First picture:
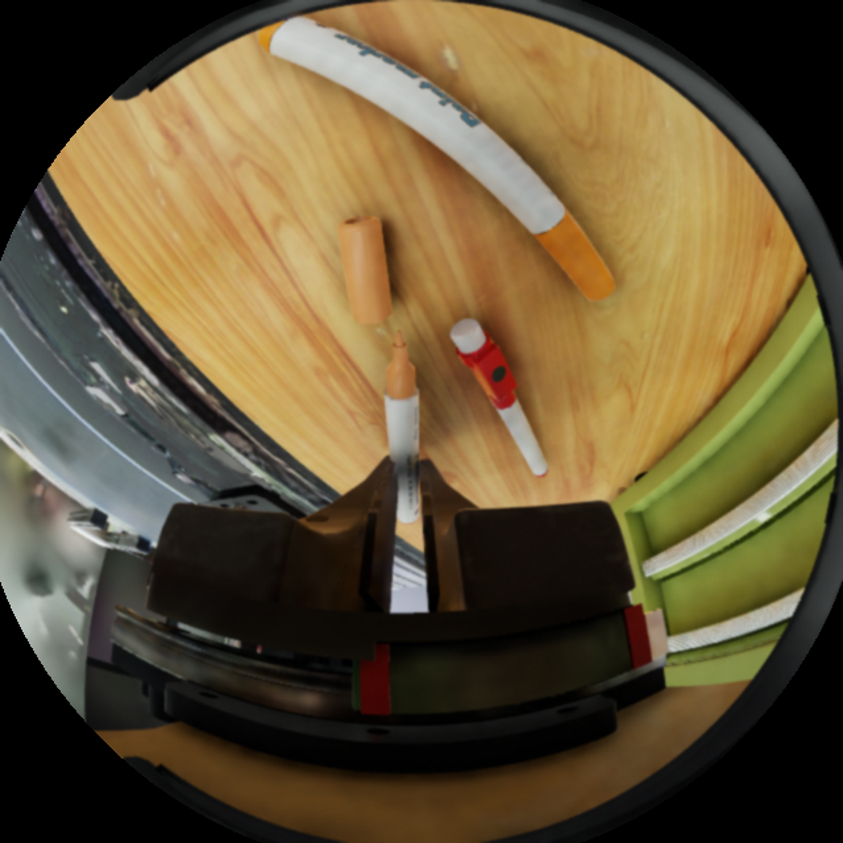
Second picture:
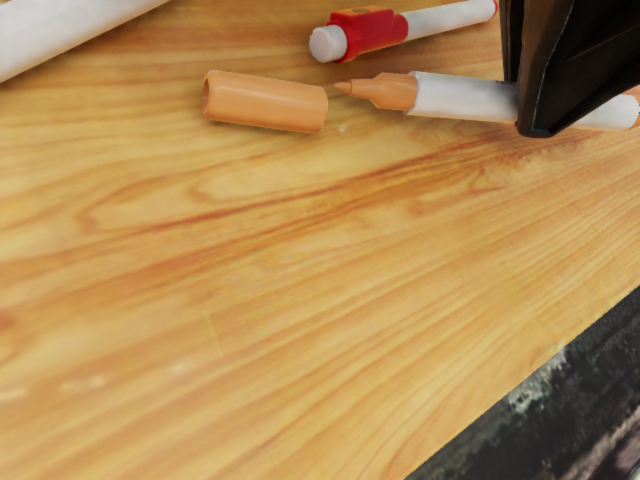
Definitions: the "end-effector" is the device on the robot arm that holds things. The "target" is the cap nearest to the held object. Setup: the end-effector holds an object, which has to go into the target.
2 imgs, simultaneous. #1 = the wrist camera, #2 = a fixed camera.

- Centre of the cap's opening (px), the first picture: x=372, y=314
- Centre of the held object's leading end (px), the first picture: x=399, y=331
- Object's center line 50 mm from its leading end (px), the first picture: x=403, y=440
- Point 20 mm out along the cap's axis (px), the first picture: x=380, y=362
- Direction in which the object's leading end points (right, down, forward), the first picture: [0.01, -0.74, -0.68]
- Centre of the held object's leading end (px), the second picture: x=333, y=85
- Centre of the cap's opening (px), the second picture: x=318, y=110
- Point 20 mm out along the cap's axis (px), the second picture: x=379, y=119
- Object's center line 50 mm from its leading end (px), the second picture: x=481, y=100
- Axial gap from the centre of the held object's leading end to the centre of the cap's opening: 5 mm
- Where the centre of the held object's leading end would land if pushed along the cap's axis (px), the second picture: x=316, y=82
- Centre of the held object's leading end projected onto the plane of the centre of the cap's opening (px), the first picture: x=397, y=316
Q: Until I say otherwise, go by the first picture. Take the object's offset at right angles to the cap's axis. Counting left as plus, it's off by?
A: -8 mm
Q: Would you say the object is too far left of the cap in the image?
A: No
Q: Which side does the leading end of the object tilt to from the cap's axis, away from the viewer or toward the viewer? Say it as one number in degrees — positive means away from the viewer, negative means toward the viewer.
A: 7
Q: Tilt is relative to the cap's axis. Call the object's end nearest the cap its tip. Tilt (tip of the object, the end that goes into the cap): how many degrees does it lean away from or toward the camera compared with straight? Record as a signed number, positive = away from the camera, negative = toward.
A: 7°
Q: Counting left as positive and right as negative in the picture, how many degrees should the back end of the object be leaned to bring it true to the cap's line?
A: -4°
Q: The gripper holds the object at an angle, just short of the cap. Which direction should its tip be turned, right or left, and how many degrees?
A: Left, 4 degrees
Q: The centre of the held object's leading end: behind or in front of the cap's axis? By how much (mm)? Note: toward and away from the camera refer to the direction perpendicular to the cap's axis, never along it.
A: In front, 4 mm
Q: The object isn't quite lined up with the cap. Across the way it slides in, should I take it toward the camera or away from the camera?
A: away
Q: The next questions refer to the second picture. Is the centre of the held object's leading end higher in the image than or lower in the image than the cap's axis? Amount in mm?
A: Higher, 7 mm
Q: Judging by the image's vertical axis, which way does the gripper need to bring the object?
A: Down
